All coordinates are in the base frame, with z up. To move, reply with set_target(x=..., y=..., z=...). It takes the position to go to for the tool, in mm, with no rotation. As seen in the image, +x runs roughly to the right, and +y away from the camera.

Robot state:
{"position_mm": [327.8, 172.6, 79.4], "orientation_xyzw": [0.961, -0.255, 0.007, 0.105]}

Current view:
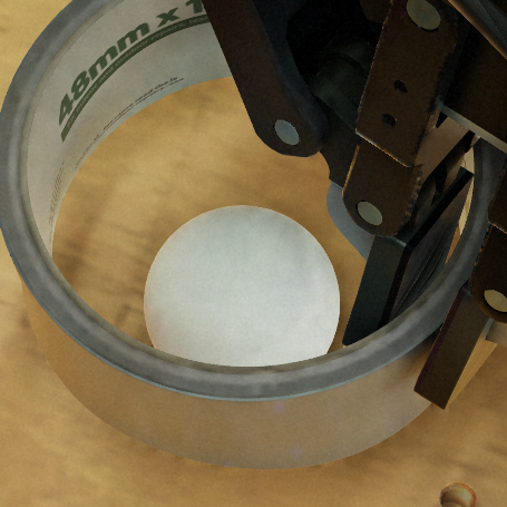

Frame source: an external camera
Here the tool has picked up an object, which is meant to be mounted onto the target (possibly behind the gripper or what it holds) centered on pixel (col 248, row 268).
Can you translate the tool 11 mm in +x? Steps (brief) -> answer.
Now at [327.8, 172.6, 79.4]
Move by [11.0, 0.0, 0.0]
x: 327.8 + 11.0 = 338.8
y: 172.6 + 0.0 = 172.6
z: 79.4 + 0.0 = 79.4
Final answer: set_target(x=338.8, y=172.6, z=79.4)

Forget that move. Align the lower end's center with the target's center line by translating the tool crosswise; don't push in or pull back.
set_target(x=326.8, y=170.9, z=79.4)
